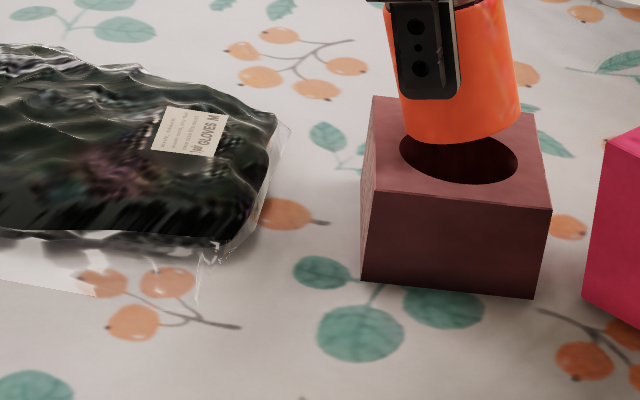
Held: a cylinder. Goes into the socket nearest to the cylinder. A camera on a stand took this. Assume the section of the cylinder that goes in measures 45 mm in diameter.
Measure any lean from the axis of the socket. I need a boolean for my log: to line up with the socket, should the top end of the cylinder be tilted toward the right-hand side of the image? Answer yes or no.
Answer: yes

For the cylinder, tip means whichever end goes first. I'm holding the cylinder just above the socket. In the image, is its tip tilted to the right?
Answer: Yes

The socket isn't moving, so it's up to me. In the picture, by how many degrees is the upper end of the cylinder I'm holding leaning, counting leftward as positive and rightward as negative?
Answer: 19°

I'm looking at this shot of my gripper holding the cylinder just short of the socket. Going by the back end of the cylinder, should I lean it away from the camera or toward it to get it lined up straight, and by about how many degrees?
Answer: Toward the camera, 3°

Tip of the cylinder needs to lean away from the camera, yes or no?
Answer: Yes

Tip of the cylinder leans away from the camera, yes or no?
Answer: No

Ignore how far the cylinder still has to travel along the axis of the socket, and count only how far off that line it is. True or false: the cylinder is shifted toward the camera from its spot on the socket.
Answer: False
